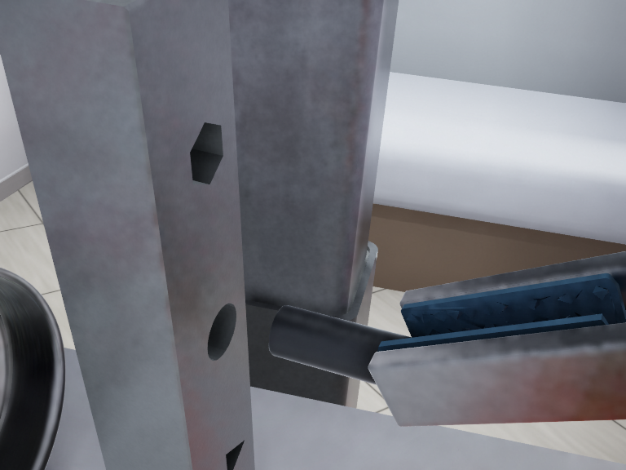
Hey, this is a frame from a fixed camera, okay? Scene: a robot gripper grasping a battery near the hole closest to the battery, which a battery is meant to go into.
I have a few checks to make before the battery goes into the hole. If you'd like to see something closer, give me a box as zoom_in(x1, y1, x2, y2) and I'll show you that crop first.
zoom_in(150, 190, 420, 460)
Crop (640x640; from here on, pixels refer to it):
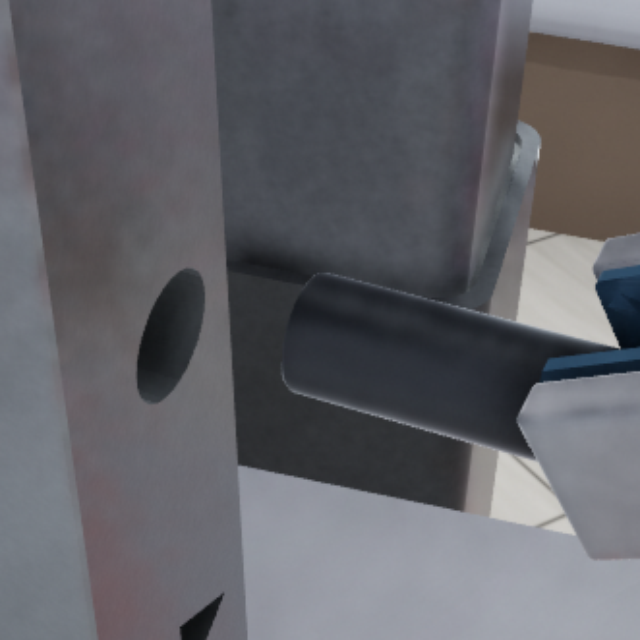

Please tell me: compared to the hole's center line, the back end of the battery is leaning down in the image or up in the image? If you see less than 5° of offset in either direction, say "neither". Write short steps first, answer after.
Leading end at (294, 328)
20 mm back along its center line: (457, 372)
If it were straight, that would be at (456, 377)
The difference has a component of 5.3 px up in the image
At about 9.03 px/mm, that's 5.3 / 9.03 = 0.6 mm
Its back end leans asin(0.6 / 20) = 2° that way, so its leading end points down in the image
Answer: neither

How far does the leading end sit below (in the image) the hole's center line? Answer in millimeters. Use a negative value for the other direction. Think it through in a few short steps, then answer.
Leading end at (294, 328), hole at (171, 335)
Gap along the axis ≈ 13.8 mm
Pushed straight in, it lands at (189, 295)
Its miss has a component of 43.6 px up in the image
Scale that way ≈ 8.62 px/mm
Offset = 43.6 / 8.62 = 5.1 mm
Answer: -5.1

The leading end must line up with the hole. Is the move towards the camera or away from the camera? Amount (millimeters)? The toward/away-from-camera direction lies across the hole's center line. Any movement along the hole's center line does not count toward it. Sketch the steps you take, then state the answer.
Leading end at (294, 328), hole at (171, 335)
Gap along the axis ≈ 13.8 mm
Pushed straight in, it lands at (189, 295)
Its miss has a component of 4.0 px away from the camera
Scale that way ≈ 3.28 px/mm
Offset = 4.0 / 3.28 = 1.2 mm
Answer: 1.2 mm towards
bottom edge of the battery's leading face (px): (278, 385)
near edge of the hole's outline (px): (144, 328)
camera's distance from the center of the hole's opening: 20.3 cm
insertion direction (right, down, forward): [-0.92, -0.24, 0.31]
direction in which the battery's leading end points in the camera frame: [-0.93, -0.21, 0.31]
